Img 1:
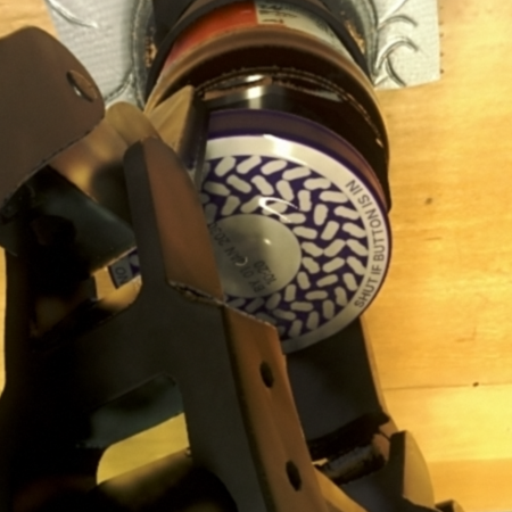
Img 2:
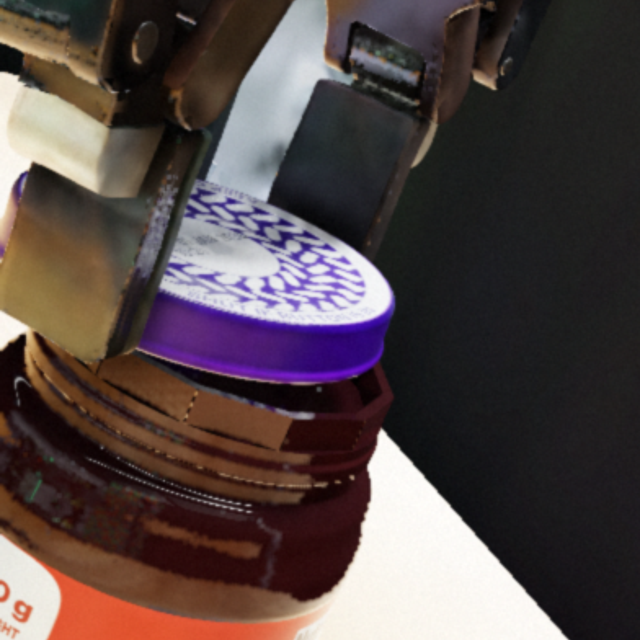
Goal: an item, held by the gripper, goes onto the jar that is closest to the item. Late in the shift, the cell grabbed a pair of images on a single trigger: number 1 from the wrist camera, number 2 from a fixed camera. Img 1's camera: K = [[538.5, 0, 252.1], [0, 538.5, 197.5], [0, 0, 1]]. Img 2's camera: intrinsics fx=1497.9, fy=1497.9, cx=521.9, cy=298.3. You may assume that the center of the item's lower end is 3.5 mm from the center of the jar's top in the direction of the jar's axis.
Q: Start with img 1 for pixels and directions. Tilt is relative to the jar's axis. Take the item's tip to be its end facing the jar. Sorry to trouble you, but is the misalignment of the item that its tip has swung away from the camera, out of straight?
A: No
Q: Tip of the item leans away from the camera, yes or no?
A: No
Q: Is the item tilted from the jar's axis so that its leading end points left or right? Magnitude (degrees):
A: 1° right
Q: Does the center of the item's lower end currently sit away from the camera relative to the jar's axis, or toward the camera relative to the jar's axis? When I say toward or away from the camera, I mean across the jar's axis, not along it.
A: away
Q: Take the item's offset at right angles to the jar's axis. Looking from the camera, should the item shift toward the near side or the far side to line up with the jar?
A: Near side
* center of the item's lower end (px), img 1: [248, 236]
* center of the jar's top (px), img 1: [268, 205]
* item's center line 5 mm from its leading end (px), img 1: [248, 249]
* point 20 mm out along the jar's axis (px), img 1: [273, 252]
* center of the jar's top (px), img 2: [231, 328]
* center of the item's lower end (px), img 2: [194, 289]
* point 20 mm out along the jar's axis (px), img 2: [276, 222]
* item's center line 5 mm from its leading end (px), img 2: [203, 262]
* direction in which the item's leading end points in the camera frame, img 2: [-0.36, 0.89, 0.27]
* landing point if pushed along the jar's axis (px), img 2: [187, 307]
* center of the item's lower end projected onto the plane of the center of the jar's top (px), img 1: [248, 228]
